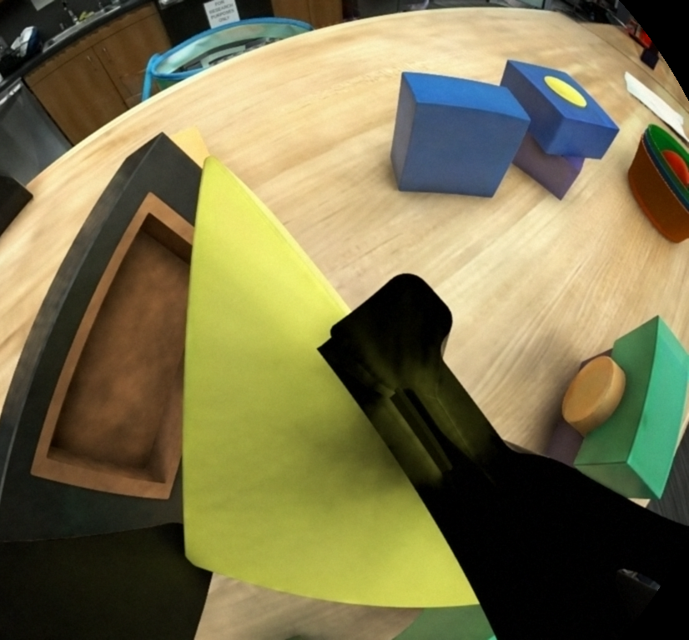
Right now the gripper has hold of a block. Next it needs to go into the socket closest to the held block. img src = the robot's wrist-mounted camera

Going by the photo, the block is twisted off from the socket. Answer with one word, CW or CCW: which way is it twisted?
CCW

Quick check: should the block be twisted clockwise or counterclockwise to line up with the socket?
clockwise

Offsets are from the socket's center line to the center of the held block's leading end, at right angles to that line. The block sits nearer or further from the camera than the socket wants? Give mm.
Nearer, 4 mm.

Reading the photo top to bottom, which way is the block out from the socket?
Toward the top

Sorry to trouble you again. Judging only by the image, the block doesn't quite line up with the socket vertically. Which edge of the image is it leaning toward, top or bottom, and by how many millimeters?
Top, 1 mm

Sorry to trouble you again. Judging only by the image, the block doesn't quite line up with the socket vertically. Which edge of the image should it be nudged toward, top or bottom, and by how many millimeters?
Bottom, 1 mm

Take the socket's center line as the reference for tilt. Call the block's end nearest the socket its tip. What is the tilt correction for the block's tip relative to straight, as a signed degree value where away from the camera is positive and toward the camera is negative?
+27°

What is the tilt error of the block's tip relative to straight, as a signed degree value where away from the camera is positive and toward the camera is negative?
-27°

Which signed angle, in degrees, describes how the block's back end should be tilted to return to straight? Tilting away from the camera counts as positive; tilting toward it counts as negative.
-27°
